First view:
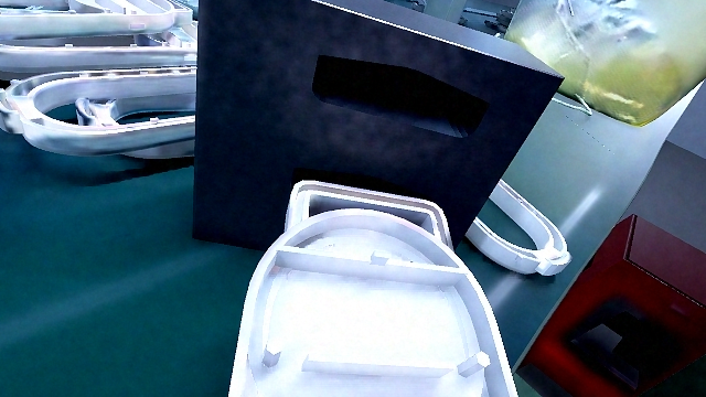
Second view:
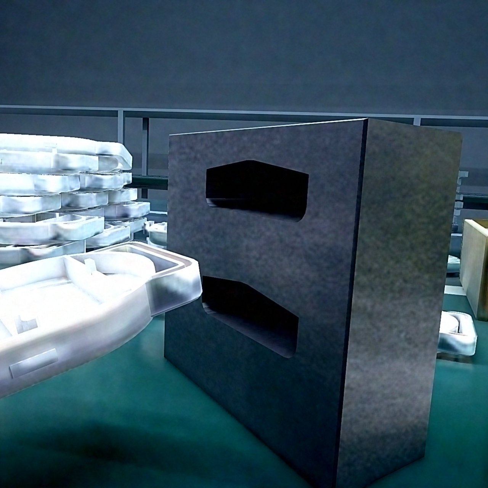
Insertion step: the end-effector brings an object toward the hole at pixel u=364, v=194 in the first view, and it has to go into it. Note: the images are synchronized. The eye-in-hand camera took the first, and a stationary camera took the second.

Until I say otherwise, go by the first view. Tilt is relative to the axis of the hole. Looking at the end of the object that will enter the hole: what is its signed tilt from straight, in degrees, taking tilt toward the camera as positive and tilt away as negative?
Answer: 12°
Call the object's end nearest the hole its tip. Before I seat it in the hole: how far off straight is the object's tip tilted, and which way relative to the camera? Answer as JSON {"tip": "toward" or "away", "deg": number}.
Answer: {"tip": "toward", "deg": 12}
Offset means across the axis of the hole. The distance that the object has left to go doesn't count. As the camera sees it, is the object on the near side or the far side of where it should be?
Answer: the near side
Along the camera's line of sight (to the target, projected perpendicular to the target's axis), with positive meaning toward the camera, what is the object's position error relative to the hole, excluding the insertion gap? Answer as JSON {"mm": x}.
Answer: {"mm": 17.8}
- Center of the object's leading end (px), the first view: (366, 201)
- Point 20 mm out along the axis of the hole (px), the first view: (367, 227)
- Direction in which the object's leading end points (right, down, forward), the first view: [-0.03, -0.76, 0.65]
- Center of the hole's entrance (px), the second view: (242, 308)
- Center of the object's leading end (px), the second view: (167, 264)
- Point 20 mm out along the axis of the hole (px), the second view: (193, 315)
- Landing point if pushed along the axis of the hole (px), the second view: (235, 259)
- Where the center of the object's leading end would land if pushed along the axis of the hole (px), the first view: (362, 157)
